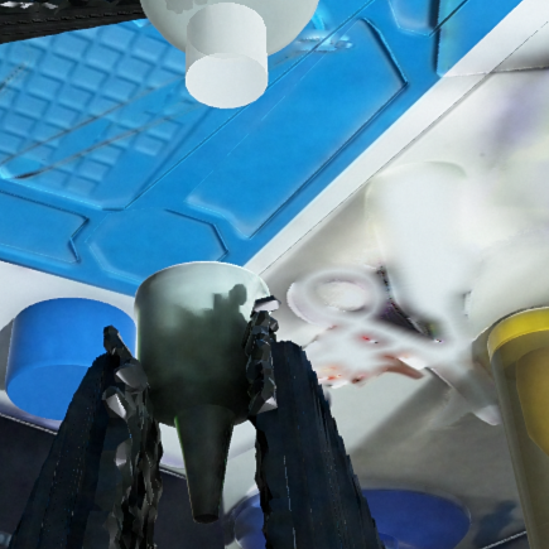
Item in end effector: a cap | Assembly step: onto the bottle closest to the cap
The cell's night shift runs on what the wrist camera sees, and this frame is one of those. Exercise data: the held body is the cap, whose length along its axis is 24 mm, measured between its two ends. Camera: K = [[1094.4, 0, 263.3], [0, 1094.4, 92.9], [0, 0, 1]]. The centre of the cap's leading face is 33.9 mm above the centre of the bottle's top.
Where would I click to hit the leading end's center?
(202, 299)
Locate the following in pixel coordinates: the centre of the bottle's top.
(226, 81)
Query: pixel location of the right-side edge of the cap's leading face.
(271, 296)
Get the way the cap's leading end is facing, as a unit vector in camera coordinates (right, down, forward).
[-0.06, -0.74, 0.67]
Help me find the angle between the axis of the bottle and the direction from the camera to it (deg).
47.4°
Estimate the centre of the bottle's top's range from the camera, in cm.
14.3 cm
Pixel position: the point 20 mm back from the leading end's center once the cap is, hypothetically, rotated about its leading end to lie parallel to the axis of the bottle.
(201, 479)
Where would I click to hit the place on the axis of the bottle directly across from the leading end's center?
(229, 308)
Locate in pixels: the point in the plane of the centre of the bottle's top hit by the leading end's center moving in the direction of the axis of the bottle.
(203, 71)
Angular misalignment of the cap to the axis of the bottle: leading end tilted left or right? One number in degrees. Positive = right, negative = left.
-1.4
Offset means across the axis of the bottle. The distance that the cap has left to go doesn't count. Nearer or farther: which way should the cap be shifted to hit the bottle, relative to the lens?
Farther
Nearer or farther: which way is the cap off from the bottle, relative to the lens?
Nearer
